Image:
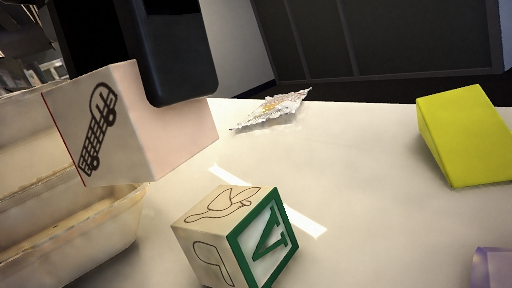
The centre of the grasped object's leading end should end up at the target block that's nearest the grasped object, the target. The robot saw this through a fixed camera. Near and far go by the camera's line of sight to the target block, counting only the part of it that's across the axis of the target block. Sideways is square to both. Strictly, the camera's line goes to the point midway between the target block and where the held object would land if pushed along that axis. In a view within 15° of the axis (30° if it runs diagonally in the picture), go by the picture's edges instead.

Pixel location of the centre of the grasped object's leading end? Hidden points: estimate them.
(155, 162)
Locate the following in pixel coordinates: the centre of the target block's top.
(222, 205)
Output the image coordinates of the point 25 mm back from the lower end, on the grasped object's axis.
(122, 82)
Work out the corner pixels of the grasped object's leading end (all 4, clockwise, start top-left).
(85, 188), (154, 149), (220, 138), (157, 182)
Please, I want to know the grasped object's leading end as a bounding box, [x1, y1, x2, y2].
[85, 138, 220, 188]
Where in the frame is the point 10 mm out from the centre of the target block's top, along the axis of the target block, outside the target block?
(213, 183)
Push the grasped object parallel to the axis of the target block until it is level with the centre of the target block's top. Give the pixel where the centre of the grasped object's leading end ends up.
(192, 238)
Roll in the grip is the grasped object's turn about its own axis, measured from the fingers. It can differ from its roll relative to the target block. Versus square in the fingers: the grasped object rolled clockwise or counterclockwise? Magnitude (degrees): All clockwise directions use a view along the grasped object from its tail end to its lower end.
counterclockwise, 8°
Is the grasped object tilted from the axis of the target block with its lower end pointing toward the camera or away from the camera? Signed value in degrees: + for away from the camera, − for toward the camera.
-2
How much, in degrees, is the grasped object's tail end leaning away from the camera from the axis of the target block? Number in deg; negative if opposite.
+2
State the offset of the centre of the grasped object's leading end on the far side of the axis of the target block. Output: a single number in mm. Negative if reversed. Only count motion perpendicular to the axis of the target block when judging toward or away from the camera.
-12.0
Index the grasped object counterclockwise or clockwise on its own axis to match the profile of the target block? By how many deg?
clockwise, 10°
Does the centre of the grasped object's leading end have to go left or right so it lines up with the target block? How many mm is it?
right, 14.2 mm
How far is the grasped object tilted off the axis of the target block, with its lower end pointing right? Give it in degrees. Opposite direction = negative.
-3
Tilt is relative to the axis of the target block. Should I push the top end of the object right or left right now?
Left
